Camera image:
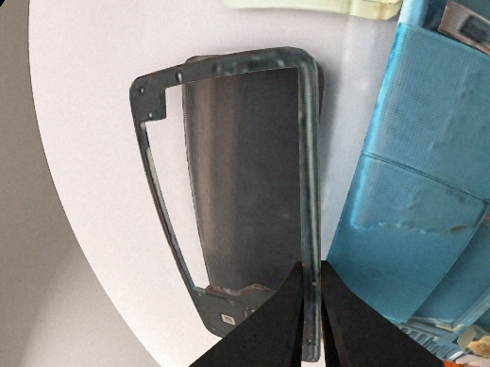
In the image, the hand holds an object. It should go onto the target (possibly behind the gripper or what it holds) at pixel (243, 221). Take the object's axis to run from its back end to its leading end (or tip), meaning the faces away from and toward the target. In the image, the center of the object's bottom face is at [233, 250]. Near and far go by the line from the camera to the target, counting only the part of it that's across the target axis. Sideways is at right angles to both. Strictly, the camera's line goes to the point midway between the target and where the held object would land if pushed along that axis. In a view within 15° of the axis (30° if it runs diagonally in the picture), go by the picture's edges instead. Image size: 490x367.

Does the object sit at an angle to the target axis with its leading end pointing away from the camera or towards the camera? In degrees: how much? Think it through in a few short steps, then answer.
If it were straight, the object would be seen about 55° from end-on
It's seen about 50° from end-on
Its back end leans 55 - 50 = 5° towards the camera, so its leading end points away from the camera
Final answer: Away, 5°
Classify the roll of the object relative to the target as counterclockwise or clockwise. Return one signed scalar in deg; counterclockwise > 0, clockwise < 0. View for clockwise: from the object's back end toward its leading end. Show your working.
Across its leading end, its midline runs from [170, 237] to [321, 266]
Matched to the target, that would run from [167, 226] to [320, 278]
So it's rolled about 10° counterclockwise
Final answer: +10
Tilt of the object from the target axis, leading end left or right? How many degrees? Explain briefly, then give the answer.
Leading end at [233, 250]
10 mm back along its center line: [222, 264]
If it were straight, that would be at [221, 264]
The difference has a component of 0.3 px right
At about 2.25 px/mm, that's 0.3 / 2.25 = 0.1 mm
Its back end leans asin(0.1 / 10) = 1° that way, so its leading end points left
Final answer: Left, 1°
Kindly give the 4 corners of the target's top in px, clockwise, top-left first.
[178, 55], [334, 60], [295, 327], [210, 290]
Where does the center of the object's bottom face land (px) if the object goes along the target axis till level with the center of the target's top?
[252, 229]
